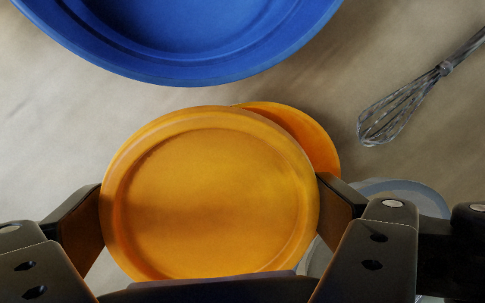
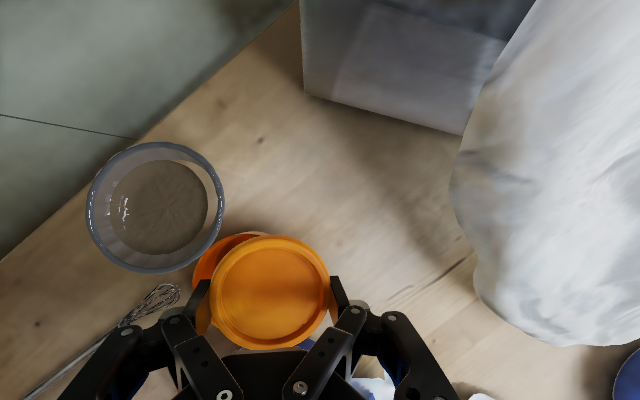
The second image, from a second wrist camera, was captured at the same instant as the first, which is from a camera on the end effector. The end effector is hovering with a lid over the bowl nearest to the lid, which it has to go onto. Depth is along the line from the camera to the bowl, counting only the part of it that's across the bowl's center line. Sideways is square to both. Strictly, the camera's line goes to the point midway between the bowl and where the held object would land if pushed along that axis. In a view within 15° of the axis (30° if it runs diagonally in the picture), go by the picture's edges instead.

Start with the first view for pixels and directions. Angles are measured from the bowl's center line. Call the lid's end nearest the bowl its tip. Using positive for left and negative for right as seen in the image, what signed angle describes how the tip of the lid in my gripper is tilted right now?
-6°
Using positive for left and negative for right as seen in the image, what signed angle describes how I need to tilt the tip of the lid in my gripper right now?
6°
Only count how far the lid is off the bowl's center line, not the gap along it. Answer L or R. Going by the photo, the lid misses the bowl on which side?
L
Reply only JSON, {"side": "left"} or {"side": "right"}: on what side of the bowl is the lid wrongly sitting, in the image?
{"side": "left"}
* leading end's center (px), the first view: [212, 210]
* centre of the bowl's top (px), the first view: [254, 192]
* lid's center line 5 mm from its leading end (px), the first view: [212, 217]
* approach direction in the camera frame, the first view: [-0.20, -0.31, 0.93]
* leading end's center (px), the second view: [272, 292]
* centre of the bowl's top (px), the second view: [247, 286]
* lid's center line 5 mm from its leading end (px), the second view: [271, 295]
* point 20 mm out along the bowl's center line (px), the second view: [240, 299]
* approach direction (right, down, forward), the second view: [-0.04, -0.12, 0.99]
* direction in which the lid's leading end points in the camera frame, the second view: [-0.14, -0.11, 0.98]
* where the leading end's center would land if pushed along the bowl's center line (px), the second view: [273, 285]
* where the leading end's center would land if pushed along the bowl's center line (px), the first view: [209, 198]
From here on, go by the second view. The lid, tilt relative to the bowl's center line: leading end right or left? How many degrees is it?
5° left
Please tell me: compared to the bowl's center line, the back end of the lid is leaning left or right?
right
